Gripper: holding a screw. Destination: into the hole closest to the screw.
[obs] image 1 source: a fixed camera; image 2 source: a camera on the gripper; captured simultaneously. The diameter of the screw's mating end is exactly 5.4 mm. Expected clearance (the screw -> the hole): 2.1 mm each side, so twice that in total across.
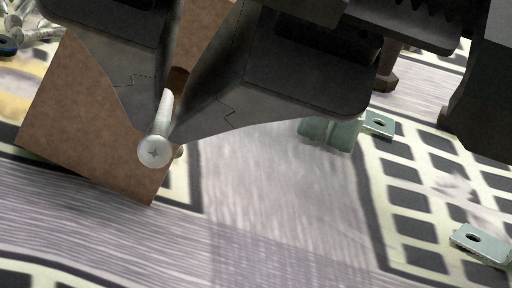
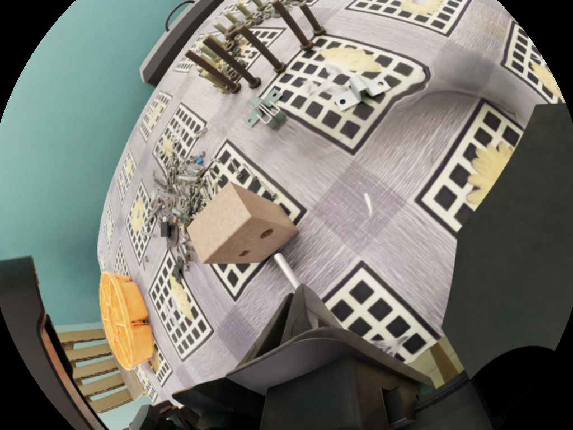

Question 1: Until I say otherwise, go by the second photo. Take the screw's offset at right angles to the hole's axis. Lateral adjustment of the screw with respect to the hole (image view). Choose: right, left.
Right

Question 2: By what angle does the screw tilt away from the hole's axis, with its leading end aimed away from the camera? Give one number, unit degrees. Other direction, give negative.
6

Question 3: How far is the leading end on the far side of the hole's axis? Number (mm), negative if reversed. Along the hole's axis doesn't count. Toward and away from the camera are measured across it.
0
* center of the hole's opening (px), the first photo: [176, 82]
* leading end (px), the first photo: [163, 96]
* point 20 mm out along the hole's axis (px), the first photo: [167, 108]
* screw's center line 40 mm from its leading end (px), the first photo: [156, 142]
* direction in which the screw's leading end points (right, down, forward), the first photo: [0.00, -0.31, 0.95]
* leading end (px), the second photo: [276, 255]
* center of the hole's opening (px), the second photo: [266, 233]
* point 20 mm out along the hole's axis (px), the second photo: [283, 259]
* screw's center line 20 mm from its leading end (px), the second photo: [294, 282]
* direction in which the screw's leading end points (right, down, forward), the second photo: [-0.53, -0.70, 0.49]
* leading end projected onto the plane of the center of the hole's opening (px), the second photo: [264, 235]
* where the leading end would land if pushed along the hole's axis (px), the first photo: [170, 77]

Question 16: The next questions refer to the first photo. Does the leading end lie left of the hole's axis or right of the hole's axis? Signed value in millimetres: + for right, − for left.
-2

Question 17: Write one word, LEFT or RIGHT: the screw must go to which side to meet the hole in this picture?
RIGHT

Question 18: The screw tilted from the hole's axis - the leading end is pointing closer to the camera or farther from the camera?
farther

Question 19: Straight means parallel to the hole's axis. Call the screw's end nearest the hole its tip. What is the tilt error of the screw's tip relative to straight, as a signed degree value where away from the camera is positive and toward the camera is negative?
+5°
